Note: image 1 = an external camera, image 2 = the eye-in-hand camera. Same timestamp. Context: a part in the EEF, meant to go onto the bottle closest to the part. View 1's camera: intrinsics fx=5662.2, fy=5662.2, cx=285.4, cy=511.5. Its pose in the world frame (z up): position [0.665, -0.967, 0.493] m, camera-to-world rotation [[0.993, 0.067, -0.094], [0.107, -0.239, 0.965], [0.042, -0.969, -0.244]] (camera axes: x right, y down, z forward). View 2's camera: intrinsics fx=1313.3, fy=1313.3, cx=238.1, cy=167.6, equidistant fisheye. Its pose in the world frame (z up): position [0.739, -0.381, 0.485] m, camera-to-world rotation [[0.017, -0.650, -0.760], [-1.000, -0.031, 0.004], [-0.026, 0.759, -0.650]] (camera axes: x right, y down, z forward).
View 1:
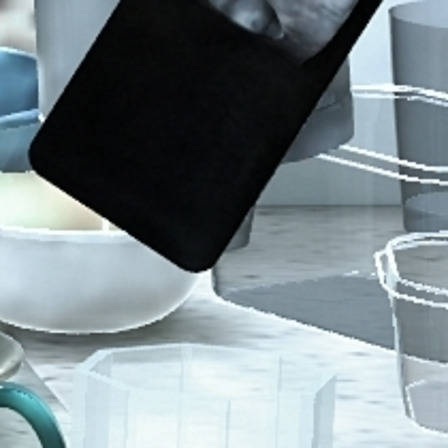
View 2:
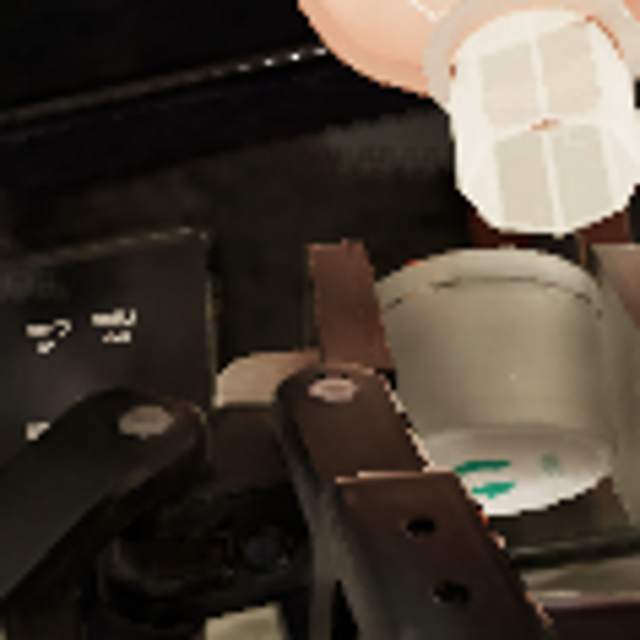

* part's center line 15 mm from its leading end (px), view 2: x=489, y=415
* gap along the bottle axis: 20 mm
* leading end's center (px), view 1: x=198, y=146
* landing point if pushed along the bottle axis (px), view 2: x=466, y=189

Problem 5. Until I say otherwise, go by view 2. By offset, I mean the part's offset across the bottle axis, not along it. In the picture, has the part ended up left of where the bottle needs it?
Yes

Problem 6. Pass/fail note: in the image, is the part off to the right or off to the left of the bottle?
Off to the left
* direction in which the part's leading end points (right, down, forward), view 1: [0.06, 0.96, 0.26]
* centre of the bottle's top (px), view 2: x=553, y=177
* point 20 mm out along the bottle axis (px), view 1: x=213, y=170
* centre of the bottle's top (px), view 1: x=206, y=369
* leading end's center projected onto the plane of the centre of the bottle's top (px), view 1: x=190, y=342
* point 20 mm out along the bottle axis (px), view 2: x=572, y=296

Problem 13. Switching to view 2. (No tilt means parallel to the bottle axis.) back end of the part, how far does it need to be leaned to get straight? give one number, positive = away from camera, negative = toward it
-6°
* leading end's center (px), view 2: x=478, y=309
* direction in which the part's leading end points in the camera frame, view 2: [0.00, -0.82, 0.58]

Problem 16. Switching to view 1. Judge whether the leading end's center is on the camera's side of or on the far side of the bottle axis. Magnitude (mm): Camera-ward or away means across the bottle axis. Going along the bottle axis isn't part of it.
12 mm to the far side
